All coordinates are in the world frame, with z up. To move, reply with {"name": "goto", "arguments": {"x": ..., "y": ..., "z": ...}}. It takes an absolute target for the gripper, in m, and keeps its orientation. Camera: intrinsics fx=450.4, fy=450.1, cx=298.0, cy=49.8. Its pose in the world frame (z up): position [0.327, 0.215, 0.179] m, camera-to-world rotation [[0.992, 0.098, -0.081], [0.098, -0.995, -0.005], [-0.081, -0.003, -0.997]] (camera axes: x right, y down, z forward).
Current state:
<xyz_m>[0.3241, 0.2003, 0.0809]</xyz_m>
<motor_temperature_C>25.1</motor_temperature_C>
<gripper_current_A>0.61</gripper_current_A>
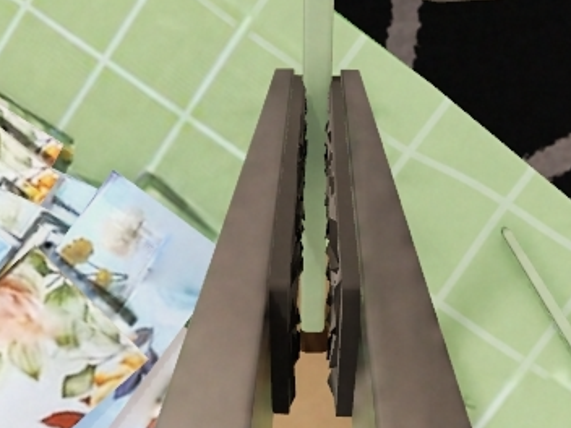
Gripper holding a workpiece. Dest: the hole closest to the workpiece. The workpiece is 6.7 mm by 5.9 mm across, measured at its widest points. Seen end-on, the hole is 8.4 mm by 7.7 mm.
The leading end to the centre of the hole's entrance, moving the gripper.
{"name": "goto", "arguments": {"x": 0.3249, "y": 0.1968, "z": 0.0819}}
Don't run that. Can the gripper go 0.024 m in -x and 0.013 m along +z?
{"name": "goto", "arguments": {"x": 0.3001, "y": 0.2003, "z": 0.0939}}
